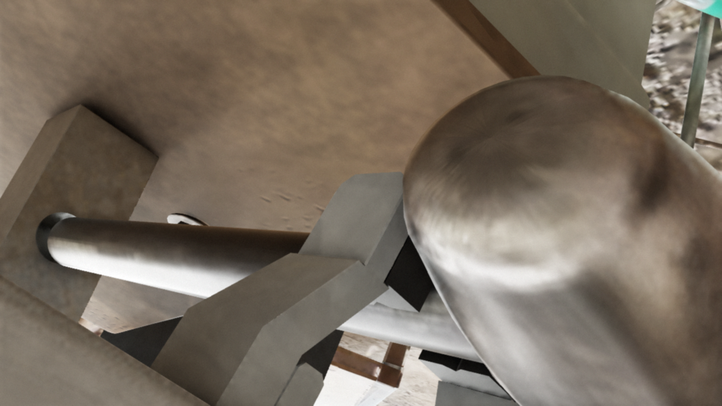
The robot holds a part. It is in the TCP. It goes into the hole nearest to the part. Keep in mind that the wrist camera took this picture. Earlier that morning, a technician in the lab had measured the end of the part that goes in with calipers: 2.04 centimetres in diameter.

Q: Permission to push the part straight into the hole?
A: Not yet. Tilt the part's back end 6.0° toward the top of the picture and 7.1° further from the camera, pivoting on its leading end. Move the part 0.24 cm toward the top of the picture and 0.11 cm nearer to the camera. Then push it straight in.
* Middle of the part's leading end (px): (73, 242)
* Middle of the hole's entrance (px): (62, 238)
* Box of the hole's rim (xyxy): [35, 212, 87, 264]
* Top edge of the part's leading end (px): (69, 216)
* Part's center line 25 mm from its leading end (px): (96, 245)
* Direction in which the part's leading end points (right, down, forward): [-0.65, -0.01, 0.76]
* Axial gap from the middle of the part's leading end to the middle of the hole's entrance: 0.66 cm
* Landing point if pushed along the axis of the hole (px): (66, 243)
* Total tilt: 9.3°
